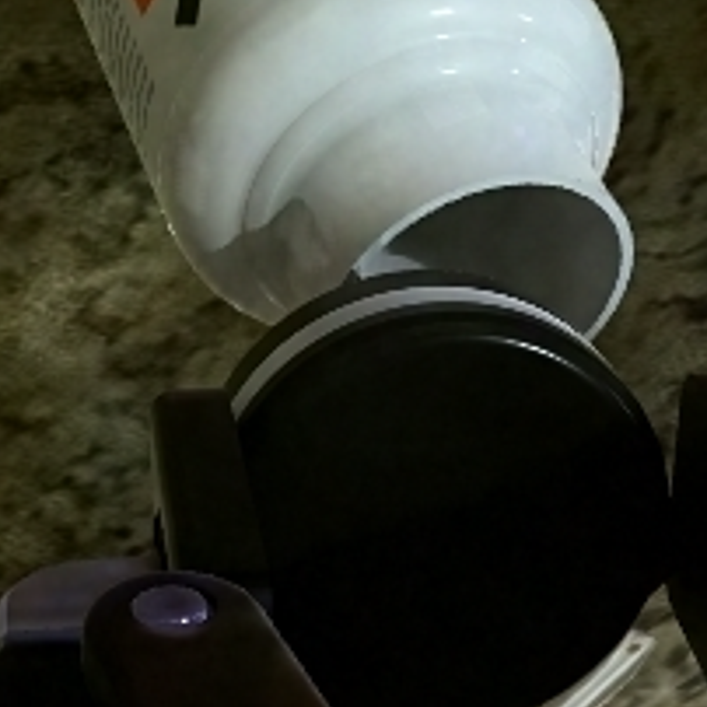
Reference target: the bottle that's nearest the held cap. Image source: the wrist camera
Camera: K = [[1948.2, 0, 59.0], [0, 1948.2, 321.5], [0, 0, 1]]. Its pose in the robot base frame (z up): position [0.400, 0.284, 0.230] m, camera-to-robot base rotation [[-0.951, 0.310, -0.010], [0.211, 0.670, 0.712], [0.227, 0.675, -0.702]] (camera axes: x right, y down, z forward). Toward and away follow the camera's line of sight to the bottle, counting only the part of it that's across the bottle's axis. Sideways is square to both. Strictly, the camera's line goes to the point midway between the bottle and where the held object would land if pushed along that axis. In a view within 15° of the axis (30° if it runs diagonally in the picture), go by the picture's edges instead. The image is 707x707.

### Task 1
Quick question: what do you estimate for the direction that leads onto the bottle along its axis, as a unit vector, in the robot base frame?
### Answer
[0.00, 0.00, -1.00]
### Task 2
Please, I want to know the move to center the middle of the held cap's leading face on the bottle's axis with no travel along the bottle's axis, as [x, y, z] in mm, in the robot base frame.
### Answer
[-13.2, -2.2, 0.0]
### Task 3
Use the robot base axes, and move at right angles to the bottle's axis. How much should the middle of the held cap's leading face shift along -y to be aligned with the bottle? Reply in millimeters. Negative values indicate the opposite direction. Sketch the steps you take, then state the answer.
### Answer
Move right ≈ 13.3 mm, along [-0.97, -0.24, 0.00]
Move farther from the camera ≈ 1.0 mm, along [-0.24, 0.97, 0.00]
y: 13.3 × -0.24 + 1.0 × 0.97 = -2.2 mm
Final answer: 2.2
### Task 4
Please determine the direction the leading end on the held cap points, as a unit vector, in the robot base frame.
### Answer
[-0.08, 0.45, -0.89]
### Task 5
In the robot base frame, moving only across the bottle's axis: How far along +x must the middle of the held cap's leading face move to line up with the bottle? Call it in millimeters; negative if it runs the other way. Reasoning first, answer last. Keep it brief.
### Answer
Move right ≈ 13.3 mm, along [-0.97, -0.24, 0.00]
Move farther from the camera ≈ 1.0 mm, along [-0.24, 0.97, 0.00]
x: 13.3 × -0.97 + 1.0 × -0.24 = -13.1 mm
Final answer: -13.1
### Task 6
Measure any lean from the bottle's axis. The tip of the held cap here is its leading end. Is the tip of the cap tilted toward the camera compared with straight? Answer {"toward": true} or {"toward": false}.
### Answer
{"toward": false}
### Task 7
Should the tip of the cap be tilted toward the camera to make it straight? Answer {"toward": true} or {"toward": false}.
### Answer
{"toward": true}
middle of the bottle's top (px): (480, 300)
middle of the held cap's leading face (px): (412, 473)
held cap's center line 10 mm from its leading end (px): (434, 518)
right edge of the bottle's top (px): (630, 224)
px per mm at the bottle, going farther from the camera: 6.6
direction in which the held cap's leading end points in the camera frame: [-0.03, -0.32, 0.95]
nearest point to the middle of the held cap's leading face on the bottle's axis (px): (545, 414)
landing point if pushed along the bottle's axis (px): (355, 356)
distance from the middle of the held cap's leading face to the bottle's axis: 13.3 mm
